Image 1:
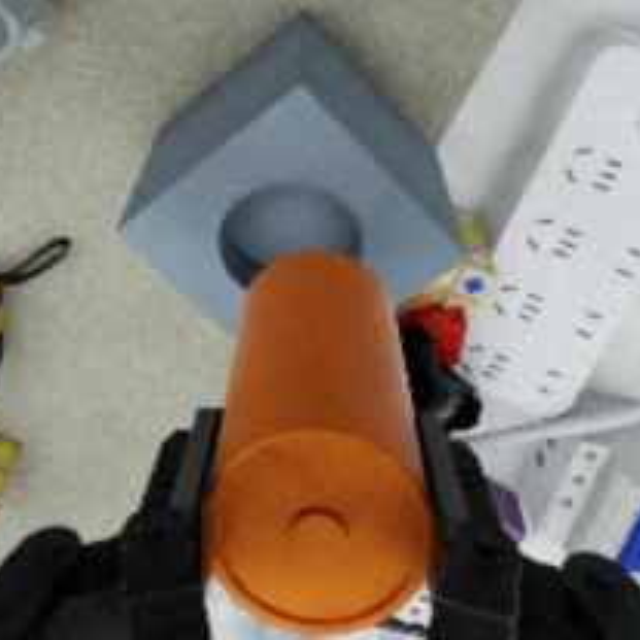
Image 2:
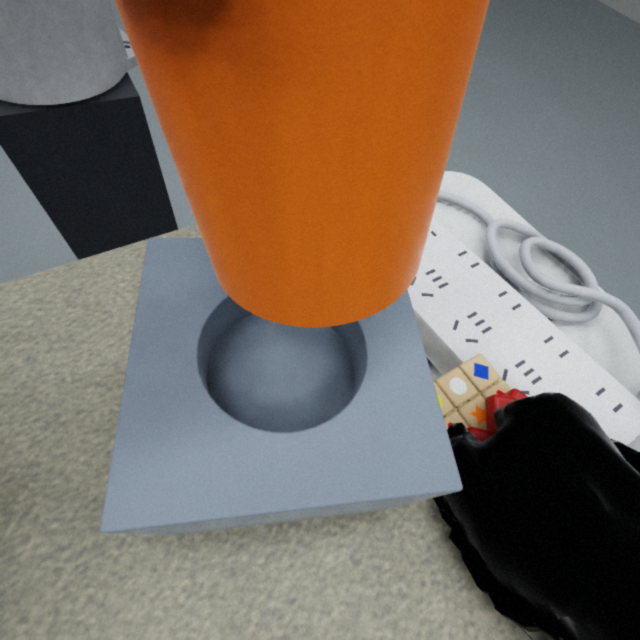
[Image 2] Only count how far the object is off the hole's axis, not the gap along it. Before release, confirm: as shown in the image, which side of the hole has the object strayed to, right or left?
Right
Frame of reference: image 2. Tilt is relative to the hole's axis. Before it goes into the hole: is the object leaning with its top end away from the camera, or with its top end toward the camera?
away
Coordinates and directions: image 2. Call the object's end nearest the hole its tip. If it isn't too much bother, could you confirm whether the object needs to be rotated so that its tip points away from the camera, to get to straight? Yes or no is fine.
Yes
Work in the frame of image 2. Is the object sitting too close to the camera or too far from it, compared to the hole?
Too far
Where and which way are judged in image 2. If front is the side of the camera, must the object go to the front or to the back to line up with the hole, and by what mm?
To the front, 8 mm.
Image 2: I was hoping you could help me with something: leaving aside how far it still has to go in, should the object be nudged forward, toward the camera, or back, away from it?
forward
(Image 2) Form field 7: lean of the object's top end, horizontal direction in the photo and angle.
Left, 9.0°
